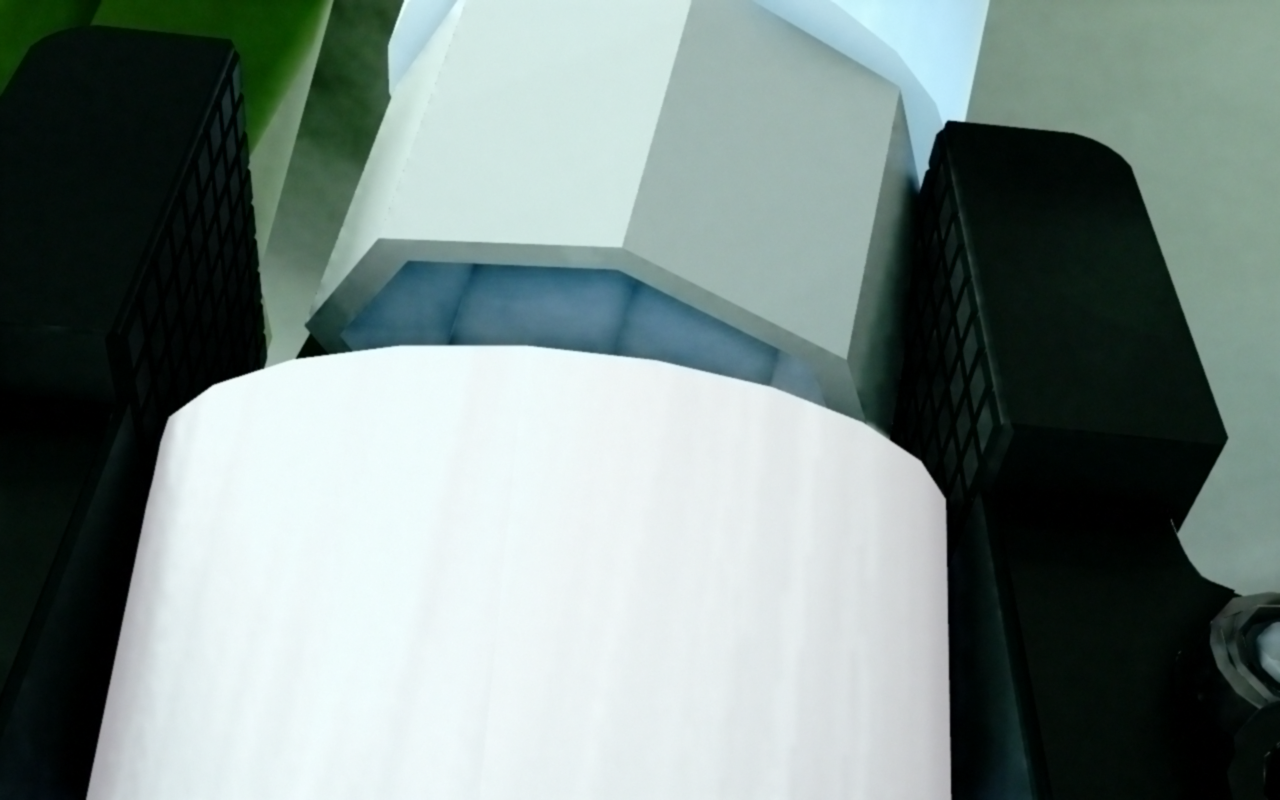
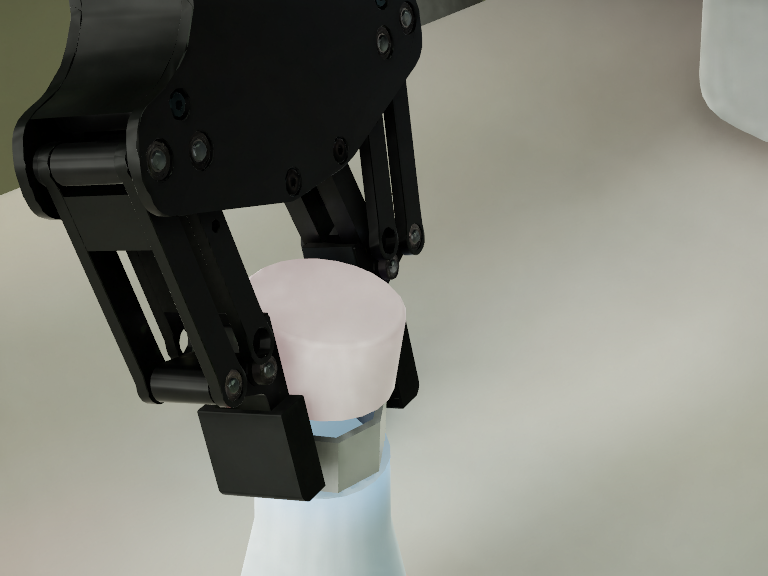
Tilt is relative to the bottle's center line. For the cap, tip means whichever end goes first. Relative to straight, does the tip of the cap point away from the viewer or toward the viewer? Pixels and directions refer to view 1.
toward
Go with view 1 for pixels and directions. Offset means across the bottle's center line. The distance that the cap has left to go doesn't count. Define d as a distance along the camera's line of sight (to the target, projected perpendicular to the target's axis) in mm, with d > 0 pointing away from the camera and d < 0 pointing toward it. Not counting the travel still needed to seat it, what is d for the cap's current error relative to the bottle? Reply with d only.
-1.6
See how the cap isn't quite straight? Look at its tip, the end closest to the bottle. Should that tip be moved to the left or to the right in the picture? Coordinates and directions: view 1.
Right
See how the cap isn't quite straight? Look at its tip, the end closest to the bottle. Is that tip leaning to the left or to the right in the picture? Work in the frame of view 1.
Left
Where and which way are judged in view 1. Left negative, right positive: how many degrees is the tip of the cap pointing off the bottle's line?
-10°
